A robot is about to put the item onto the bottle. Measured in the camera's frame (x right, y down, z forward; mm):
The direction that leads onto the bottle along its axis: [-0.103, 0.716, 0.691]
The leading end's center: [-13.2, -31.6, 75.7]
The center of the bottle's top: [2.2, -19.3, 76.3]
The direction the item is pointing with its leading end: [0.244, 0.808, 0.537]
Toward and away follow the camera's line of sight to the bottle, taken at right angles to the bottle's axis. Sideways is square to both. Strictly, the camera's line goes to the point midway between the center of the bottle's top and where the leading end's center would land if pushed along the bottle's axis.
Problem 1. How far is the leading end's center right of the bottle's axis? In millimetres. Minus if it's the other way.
-16
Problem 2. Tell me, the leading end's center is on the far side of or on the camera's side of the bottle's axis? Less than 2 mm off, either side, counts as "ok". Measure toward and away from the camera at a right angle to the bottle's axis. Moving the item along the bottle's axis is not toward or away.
far side
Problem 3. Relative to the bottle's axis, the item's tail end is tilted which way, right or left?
left
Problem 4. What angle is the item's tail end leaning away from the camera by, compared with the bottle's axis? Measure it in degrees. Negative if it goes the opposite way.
11
